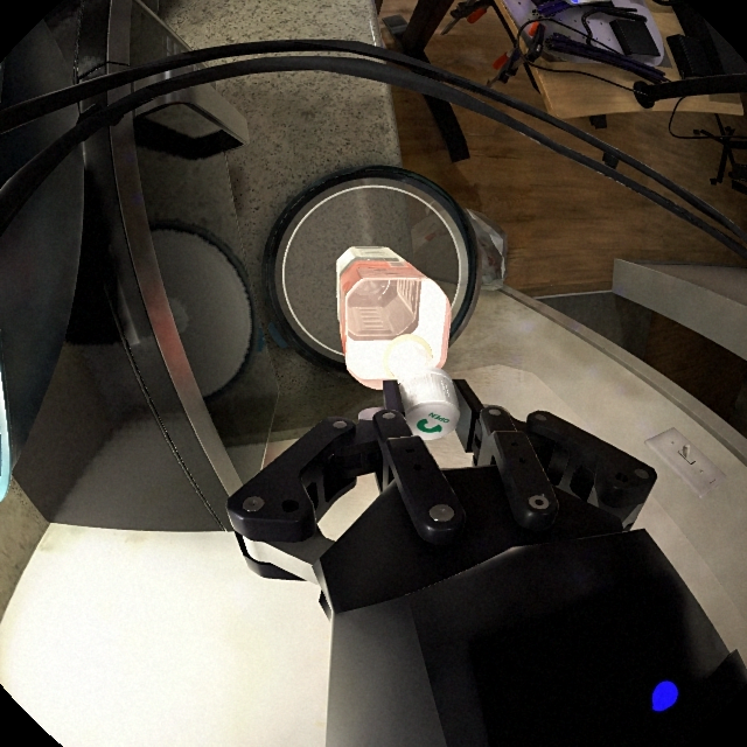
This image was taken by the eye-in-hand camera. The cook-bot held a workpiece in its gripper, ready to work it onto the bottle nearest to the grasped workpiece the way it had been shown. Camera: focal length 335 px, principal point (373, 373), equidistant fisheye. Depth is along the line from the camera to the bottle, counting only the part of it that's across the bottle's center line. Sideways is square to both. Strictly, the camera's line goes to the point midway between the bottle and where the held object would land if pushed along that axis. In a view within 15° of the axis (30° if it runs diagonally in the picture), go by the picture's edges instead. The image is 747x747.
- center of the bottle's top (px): (415, 374)
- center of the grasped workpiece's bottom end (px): (422, 388)
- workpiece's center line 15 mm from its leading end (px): (426, 409)
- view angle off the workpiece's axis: 46°
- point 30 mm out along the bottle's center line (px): (429, 402)
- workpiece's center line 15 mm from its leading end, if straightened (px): (429, 403)
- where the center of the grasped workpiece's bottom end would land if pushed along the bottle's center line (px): (414, 370)
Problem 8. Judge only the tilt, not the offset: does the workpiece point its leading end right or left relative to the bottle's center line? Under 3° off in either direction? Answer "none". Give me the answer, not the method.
right
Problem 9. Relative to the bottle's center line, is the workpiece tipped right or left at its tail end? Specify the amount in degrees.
11° left
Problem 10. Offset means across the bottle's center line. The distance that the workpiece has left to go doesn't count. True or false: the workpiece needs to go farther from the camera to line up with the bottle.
True
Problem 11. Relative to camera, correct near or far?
Far
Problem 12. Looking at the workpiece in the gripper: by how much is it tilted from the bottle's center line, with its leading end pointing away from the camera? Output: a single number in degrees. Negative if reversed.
-12
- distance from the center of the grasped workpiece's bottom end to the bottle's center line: 3 mm
